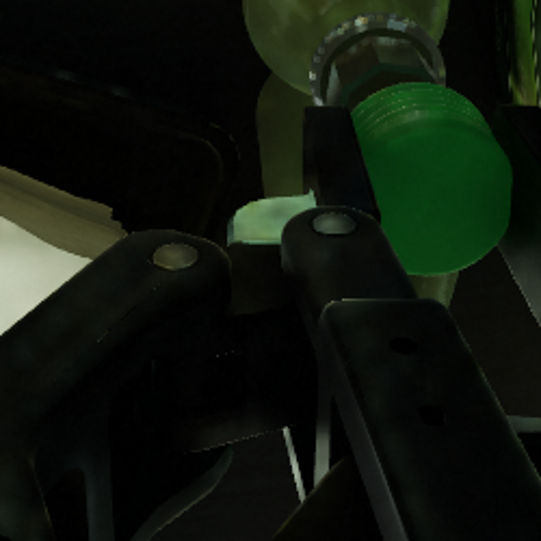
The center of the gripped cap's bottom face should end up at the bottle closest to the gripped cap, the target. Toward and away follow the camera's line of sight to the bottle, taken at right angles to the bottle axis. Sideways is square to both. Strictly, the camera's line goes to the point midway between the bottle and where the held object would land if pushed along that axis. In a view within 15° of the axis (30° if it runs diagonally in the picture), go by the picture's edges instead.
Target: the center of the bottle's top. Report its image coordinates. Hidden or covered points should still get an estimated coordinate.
(392, 116)

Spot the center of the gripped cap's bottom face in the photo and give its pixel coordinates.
(410, 153)

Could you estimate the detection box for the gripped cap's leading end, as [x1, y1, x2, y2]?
[333, 79, 488, 225]

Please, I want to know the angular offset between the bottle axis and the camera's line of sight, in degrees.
25°

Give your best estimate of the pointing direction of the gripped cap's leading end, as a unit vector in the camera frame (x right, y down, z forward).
[-0.04, -0.24, 0.97]

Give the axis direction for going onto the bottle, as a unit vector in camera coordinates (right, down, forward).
[-0.04, -0.29, 0.96]

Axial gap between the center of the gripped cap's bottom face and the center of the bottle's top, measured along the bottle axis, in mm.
12.1 mm

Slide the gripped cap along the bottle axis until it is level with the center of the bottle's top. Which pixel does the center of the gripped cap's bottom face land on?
(398, 123)

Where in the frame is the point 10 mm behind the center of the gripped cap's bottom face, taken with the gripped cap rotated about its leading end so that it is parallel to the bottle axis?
(422, 181)

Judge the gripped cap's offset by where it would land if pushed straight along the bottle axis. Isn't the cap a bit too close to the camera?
No

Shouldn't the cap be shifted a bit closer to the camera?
Yes

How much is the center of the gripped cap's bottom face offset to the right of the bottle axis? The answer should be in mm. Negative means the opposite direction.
0.5

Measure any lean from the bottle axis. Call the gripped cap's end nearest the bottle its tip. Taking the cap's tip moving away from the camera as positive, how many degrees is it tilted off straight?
2°

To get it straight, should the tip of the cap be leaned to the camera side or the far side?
Lean it 2° to the camera side.
